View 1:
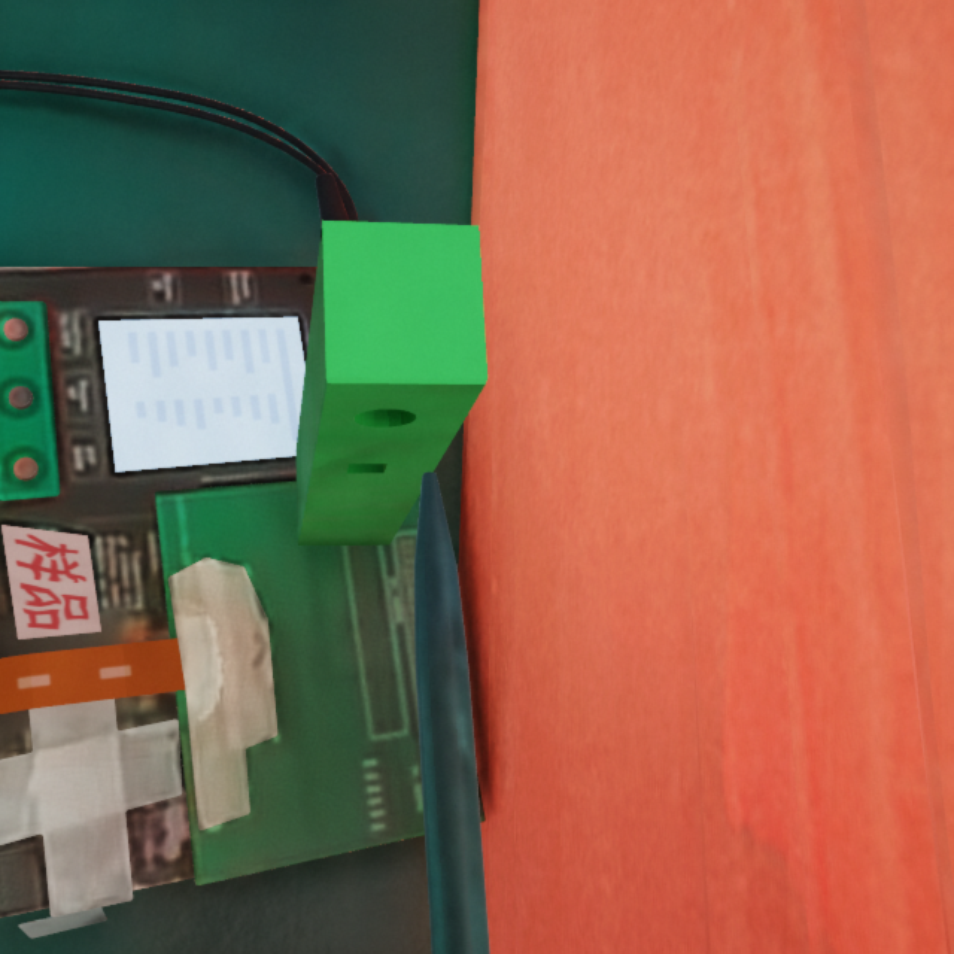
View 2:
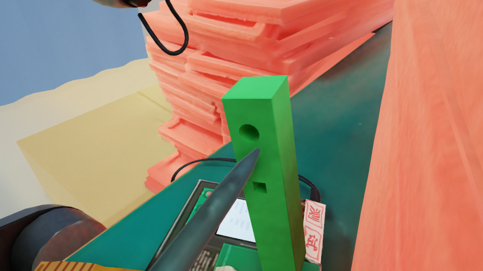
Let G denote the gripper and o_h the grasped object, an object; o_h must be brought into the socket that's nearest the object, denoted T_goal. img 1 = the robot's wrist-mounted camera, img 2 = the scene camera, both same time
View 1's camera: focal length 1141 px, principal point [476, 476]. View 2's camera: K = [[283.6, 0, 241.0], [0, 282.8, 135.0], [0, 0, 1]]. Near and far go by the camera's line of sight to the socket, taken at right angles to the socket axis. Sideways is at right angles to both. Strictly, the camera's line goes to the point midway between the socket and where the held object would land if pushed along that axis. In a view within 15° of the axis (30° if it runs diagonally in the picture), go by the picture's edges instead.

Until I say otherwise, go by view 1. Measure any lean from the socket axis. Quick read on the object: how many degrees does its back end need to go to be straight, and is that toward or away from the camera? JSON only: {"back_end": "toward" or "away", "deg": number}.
{"back_end": "away", "deg": 6.0}
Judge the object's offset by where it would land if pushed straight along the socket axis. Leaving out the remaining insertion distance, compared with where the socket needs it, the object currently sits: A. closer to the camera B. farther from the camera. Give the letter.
B
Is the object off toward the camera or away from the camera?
away from the camera
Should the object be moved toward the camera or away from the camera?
toward the camera
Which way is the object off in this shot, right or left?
It's off to the right.
